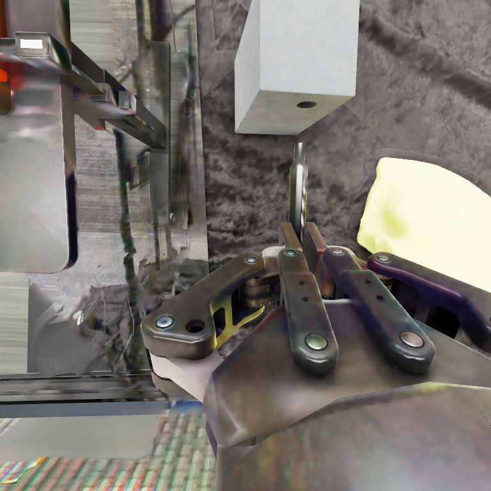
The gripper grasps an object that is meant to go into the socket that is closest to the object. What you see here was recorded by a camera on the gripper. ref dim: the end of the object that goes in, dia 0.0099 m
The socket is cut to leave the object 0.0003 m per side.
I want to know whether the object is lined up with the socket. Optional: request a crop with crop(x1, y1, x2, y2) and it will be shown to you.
crop(240, 60, 400, 220)
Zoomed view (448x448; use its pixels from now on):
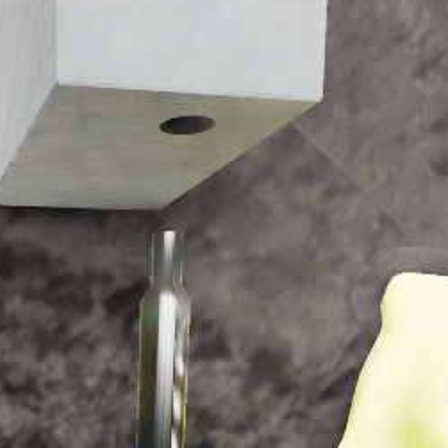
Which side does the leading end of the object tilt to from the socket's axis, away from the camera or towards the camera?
towards
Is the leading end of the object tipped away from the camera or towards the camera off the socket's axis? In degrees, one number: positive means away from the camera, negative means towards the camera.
-4
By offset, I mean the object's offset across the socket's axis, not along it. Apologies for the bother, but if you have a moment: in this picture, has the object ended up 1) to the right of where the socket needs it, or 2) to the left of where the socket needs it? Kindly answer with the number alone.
2
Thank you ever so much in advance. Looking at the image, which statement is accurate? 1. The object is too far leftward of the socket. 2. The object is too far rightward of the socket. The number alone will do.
1
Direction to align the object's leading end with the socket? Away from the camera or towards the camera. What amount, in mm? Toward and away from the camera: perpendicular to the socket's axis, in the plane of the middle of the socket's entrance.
towards, 2.4 mm
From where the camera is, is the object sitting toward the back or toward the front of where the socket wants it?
back
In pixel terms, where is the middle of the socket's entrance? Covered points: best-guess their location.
[187, 125]
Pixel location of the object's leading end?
[168, 233]
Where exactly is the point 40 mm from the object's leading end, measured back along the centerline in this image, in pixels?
[160, 432]
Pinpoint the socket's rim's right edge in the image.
[215, 123]
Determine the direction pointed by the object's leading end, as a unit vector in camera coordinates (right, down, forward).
[0.00, -0.98, -0.22]
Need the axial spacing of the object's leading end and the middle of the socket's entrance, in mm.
19.4 mm
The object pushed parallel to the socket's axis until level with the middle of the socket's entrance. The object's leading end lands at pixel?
[170, 130]
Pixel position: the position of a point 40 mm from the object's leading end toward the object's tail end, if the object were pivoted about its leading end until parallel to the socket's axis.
[163, 434]
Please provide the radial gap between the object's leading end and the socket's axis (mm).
4.0 mm
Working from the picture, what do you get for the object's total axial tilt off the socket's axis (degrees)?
4 degrees
